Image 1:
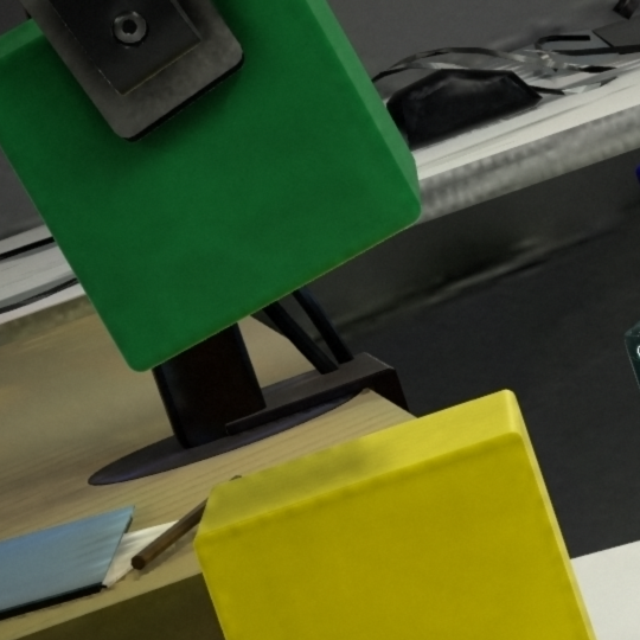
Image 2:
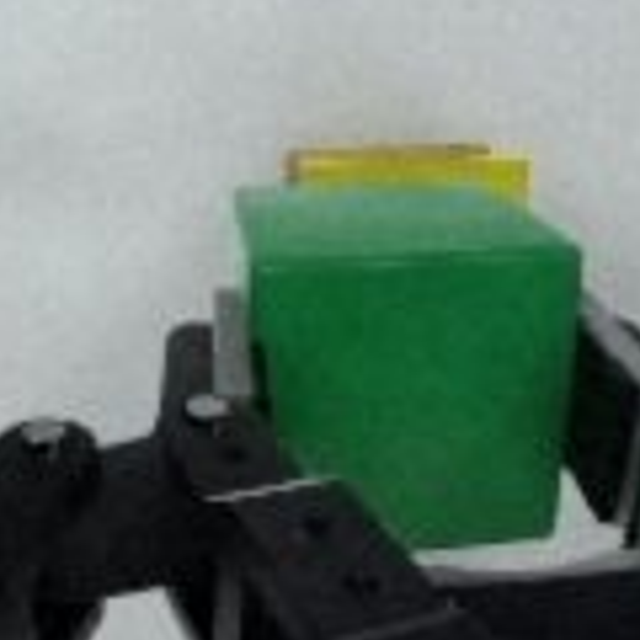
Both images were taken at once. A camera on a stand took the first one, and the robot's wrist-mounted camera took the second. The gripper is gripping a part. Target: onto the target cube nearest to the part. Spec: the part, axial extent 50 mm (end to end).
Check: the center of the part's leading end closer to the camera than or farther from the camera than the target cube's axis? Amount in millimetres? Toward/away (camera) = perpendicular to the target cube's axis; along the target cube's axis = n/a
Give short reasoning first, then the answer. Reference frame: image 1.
Leading end at [283, 271], target cube at [357, 459]
Gap along the axis ≈ 28.6 mm
Pushed straight on, it lands at [343, 448]
Its miss has a component of 14.9 px farther from the camera
Scale that way ≈ 0.88 px/mm
Offset = 14.9 / 0.88 = 16.9 mm
Answer: farther, 16.9 mm
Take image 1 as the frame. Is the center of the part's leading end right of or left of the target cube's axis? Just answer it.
left
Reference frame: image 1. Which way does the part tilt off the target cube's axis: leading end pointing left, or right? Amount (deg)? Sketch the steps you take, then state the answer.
Leading end at [283, 271]
20 mm back along its center line: [217, 157]
If it were straight, that would be at [240, 146]
The difference has a component of 25.0 px left
At about 6.64 px/mm, that's 25.0 / 6.64 = 3.8 mm
Its back end leans asin(3.8 / 20) = 11° that way, so its leading end points right
Answer: right, 11 degrees
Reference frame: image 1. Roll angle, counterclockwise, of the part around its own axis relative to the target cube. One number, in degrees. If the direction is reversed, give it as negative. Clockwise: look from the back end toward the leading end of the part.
-1
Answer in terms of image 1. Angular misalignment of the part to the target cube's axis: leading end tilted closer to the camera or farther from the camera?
farther
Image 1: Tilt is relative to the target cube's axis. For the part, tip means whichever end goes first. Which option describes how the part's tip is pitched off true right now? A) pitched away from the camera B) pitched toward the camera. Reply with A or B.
A
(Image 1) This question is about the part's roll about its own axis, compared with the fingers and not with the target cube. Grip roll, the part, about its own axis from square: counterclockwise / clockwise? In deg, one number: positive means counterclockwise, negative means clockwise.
+1
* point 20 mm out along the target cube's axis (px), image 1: [314, 332]
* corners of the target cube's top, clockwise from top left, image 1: [207, 486], [513, 385], [520, 430], [188, 540]
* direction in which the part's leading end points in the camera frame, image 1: [0.48, 0.85, 0.19]
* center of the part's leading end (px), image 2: [359, 306]
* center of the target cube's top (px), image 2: [421, 273]
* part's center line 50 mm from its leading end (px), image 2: [419, 415]
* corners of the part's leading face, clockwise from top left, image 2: [230, 184], [487, 177], [473, 414], [232, 427]
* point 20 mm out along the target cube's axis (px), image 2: [438, 284]
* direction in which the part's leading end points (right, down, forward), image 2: [-0.02, -0.16, 0.99]
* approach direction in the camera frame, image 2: [0.06, 0.02, 1.00]
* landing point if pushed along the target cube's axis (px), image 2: [346, 287]
